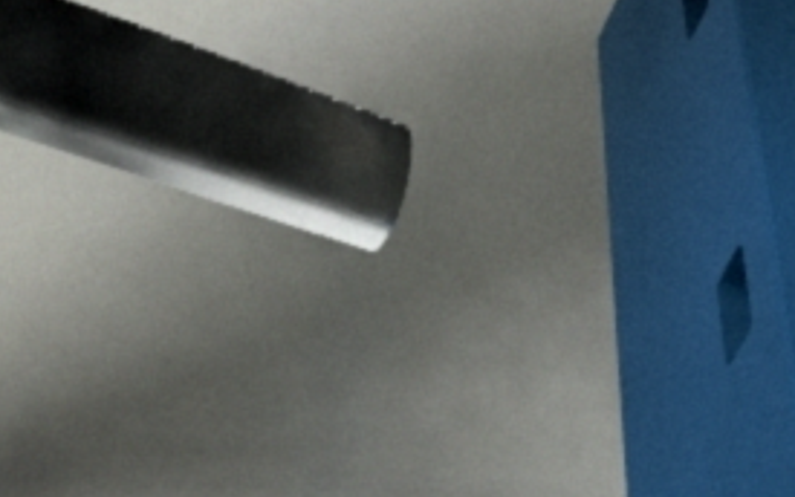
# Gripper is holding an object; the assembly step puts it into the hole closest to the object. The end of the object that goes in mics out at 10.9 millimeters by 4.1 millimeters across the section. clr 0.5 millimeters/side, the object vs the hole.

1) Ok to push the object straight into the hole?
No. Roll the object 24 degrees counterclockwise, as seen from its rear end. Then push it straight in.
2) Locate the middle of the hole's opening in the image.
[733, 304]
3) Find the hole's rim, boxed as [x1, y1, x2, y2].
[716, 239, 752, 371]
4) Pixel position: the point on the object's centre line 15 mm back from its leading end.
[204, 128]
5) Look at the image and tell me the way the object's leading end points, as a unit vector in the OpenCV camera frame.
[0.87, 0.28, 0.39]
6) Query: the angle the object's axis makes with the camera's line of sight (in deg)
81
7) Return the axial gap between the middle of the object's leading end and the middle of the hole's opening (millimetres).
28
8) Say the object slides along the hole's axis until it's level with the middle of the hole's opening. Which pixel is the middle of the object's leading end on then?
[736, 301]
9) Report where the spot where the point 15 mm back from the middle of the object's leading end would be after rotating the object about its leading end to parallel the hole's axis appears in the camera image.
[205, 127]
